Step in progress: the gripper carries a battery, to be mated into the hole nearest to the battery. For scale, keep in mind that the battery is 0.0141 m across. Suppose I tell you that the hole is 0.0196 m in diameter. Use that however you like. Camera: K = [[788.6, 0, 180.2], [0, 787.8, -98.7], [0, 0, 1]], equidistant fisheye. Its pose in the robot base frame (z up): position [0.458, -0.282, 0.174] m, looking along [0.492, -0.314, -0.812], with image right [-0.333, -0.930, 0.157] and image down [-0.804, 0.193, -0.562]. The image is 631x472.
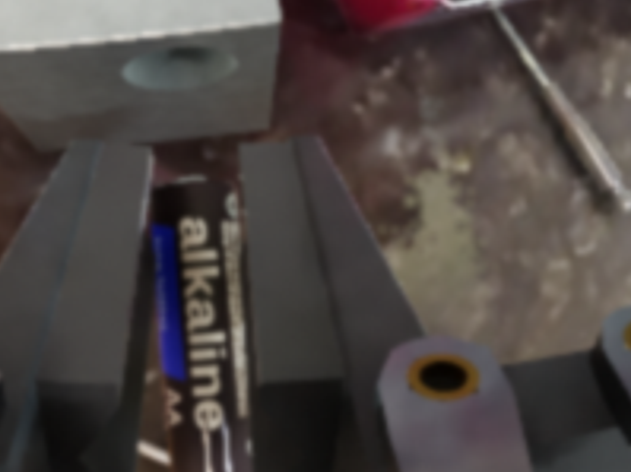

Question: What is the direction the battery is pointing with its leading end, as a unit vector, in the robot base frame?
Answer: [0.97, -0.25, 0.08]
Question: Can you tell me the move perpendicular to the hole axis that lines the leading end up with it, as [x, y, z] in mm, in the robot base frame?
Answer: [0.0, 0.1, -0.5]
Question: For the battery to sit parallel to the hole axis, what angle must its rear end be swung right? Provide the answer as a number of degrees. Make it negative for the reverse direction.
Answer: 1
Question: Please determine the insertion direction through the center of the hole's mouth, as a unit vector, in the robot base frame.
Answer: [0.97, -0.25, 0.00]
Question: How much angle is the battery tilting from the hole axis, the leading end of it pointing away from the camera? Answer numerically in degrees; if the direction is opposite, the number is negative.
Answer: -4
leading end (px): (191, 178)
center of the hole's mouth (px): (179, 69)
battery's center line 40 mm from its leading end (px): (212, 421)
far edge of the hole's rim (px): (181, 89)
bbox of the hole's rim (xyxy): [122, 47, 236, 89]
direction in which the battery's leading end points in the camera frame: [-0.08, -0.87, 0.49]
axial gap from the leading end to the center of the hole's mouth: 19.6 mm
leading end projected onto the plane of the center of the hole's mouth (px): (180, 68)
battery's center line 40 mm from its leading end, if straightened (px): (216, 423)
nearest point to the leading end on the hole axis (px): (190, 179)
